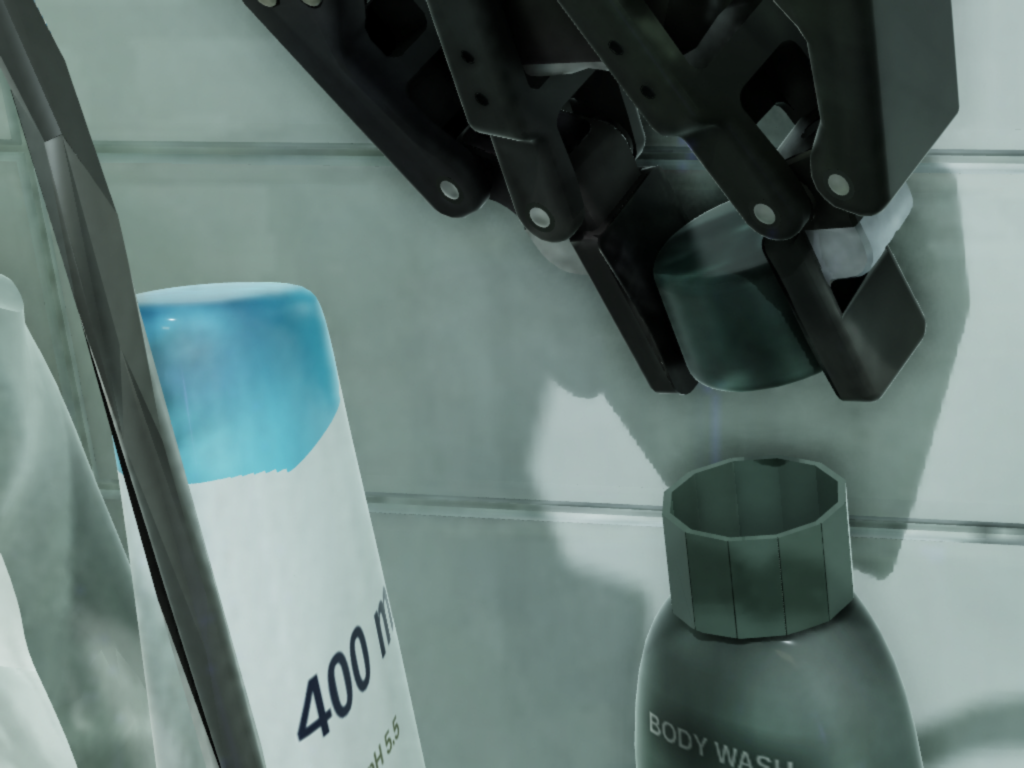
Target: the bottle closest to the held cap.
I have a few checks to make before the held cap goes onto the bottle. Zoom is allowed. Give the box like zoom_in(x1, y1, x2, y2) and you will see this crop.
zoom_in(474, 160, 1024, 710)
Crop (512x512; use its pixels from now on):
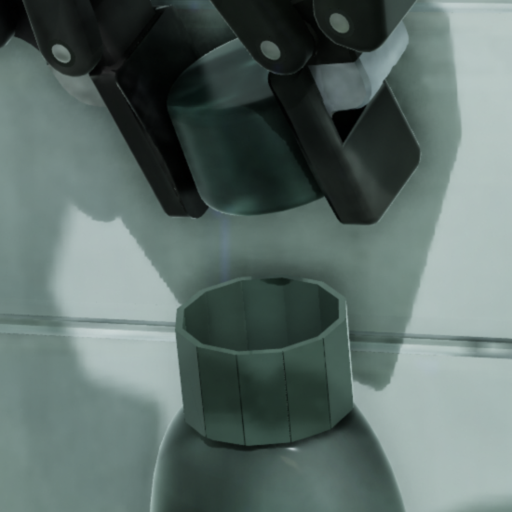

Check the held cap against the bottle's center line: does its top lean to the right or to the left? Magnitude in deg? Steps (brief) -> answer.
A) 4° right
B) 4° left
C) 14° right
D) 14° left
Lower end at (294,171)
20 mm back along its center line: (260,81)
If it were straight, that would be at (285,74)
The difference has a component of 25.6 px to the left
At about 5.34 px/mm, that's 25.6 / 5.34 = 4.8 mm
Its top leans asin(4.8 / 20) = 14° that way, so its lower end points to the right
Answer: D

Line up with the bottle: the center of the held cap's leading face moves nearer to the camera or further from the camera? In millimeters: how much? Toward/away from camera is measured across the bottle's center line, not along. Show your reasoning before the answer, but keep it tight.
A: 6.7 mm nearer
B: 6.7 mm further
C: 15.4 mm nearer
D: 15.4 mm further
Lower end at (294,171), bottle at (260,313)
Gap along the axis ≈ 21.7 mm
Pushed straight on, it lands at (304,272)
Its miss has a component of 36.1 px further from the camera
Scale that way ≈ 2.34 px/mm
Offset = 36.1 / 2.34 = 15.4 mm
Answer: C

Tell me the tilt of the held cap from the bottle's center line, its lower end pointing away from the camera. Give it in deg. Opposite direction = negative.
1

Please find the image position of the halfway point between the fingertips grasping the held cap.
(298,196)

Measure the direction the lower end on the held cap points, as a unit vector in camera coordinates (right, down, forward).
[0.36, 0.84, 0.41]
